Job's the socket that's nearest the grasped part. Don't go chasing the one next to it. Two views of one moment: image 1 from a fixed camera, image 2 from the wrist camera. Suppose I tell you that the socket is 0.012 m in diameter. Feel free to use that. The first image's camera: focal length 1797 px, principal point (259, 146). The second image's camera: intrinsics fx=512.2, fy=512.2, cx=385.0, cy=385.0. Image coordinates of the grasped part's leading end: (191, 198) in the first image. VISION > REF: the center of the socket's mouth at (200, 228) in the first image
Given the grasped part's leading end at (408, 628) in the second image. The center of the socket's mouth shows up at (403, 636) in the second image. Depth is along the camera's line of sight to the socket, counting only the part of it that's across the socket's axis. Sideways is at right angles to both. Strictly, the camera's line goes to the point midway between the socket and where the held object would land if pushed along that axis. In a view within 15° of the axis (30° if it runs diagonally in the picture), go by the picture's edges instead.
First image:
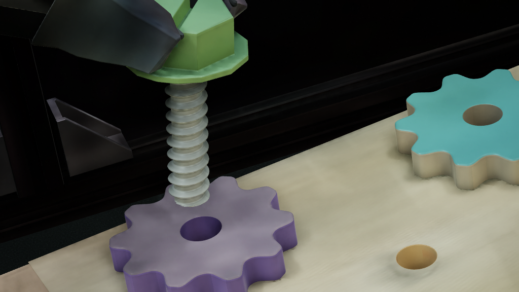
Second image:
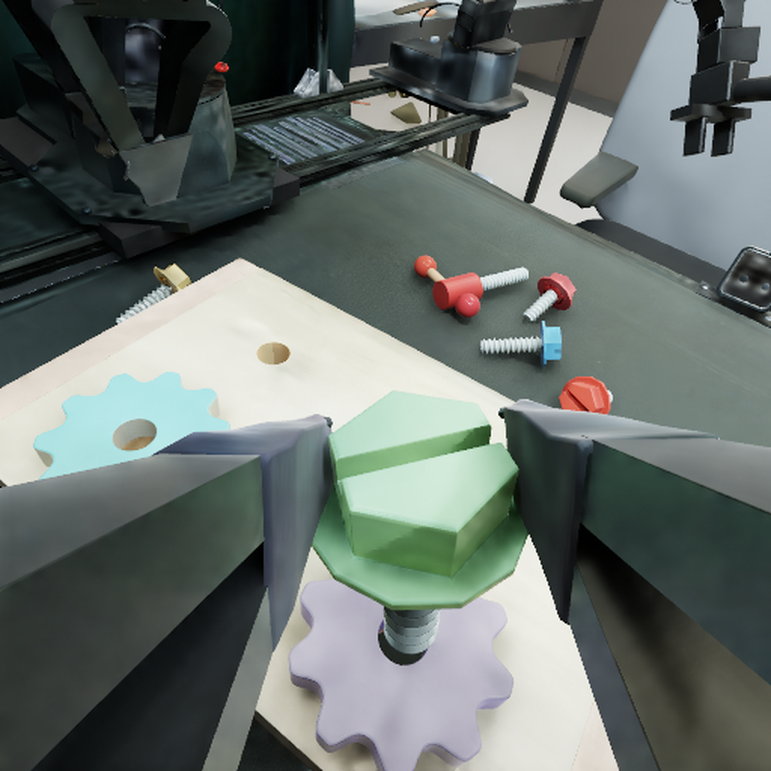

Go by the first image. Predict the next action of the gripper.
Swing the grasped part's top 8.1 degrees left and 2.5 degrees toward the camera, pivoting on its lower end. Move the grasped part 1.0 mm right and 1.3 mm toward the camera. Then slide it straight in.

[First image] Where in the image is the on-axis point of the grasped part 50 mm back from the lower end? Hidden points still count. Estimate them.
(186, 39)

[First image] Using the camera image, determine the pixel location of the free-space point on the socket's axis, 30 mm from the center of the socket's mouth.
(183, 141)

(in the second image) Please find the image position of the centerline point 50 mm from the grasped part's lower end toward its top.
(415, 485)

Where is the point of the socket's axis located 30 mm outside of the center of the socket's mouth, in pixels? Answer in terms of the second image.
(424, 584)

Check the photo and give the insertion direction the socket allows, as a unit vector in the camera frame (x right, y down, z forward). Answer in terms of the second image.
[-0.11, 0.69, 0.72]

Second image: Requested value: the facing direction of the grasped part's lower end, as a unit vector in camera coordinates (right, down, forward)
[0.01, 0.75, 0.66]

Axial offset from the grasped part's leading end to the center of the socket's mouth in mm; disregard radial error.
10.0 mm

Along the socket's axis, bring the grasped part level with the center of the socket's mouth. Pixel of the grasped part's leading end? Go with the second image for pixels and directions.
(402, 644)

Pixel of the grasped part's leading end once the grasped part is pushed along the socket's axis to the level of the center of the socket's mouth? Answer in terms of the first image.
(196, 226)
